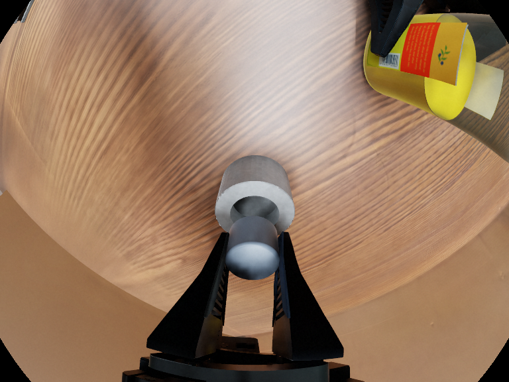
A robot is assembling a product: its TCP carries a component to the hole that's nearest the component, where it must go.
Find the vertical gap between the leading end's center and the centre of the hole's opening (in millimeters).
20.6

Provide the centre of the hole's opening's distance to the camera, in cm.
15.1 cm

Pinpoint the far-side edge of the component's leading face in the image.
(252, 253)

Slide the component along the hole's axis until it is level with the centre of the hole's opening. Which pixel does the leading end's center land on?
(253, 215)

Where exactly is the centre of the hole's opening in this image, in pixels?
(254, 215)

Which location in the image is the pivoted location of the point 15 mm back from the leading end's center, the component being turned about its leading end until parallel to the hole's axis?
(252, 254)

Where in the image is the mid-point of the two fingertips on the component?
(253, 236)

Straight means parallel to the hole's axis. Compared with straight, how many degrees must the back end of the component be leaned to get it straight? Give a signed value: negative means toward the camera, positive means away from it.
+11°

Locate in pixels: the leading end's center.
(253, 236)

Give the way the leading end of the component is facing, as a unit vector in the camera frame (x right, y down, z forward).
[0.01, -0.43, 0.90]

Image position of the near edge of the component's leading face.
(253, 215)

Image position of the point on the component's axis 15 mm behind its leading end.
(252, 251)

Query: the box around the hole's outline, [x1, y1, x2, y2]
[230, 195, 279, 231]
